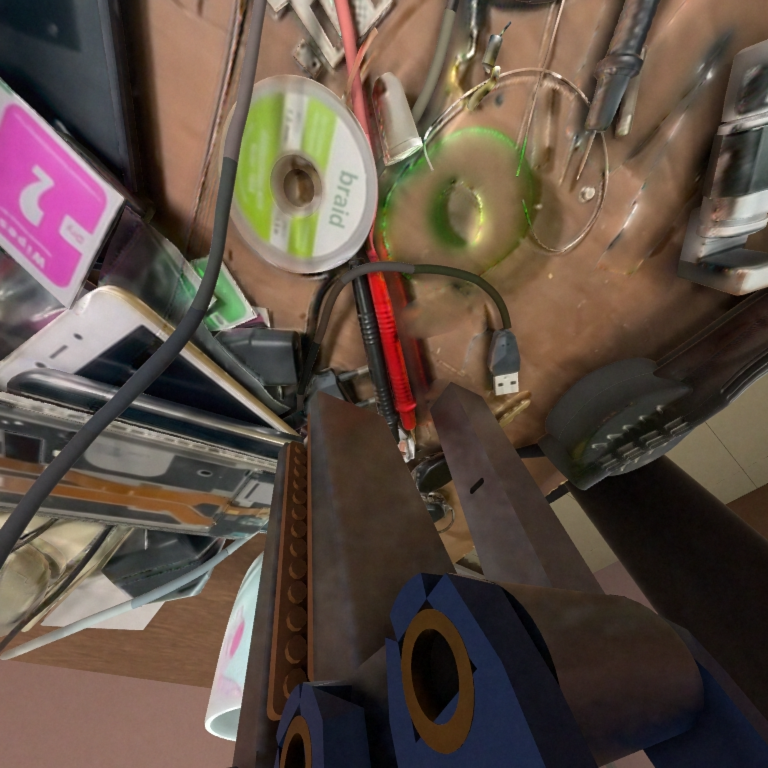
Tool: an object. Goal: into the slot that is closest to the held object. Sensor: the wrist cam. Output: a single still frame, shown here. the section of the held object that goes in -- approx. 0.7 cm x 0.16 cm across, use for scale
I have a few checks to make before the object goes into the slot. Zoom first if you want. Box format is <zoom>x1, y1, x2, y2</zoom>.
<zoom>360, 390, 520, 550</zoom>
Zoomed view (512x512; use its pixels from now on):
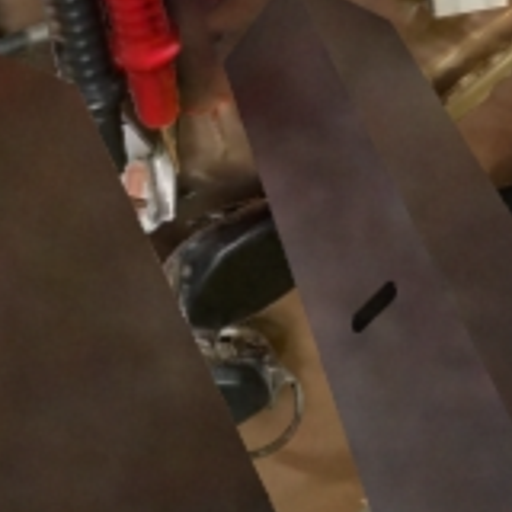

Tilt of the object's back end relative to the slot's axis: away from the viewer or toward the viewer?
toward

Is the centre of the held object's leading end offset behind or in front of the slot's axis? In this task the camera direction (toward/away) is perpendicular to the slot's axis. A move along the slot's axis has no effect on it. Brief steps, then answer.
Leading end at (132, 216), slot at (373, 307)
Gap along the axis ≈ 33.6 mm
Pushed straight in, it lands at (390, 312)
Its miss has a component of 17.8 px toward the viewer
Scale that way ≈ 6.21 px/mm
Offset = 17.8 / 6.21 = 2.9 mm
=> in front

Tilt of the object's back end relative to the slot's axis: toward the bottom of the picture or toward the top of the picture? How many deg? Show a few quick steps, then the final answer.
Leading end at (132, 216)
10 mm back along its center line: (48, 201)
If it were straight, that would be at (44, 184)
The difference has a component of 14.5 px toward the bottom of the picture
At about 10.64 px/mm, that's 14.5 / 10.64 = 1.4 mm
Its back end leans asin(1.4 / 10) = 8° that way, so its leading end points toward the top of the picture
=> down, 8°
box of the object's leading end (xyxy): [114, 196, 149, 236]
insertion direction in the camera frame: [0.87, 0.39, 0.30]
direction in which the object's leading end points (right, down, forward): [0.83, 0.27, 0.49]
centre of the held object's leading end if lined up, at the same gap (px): (120, 213)
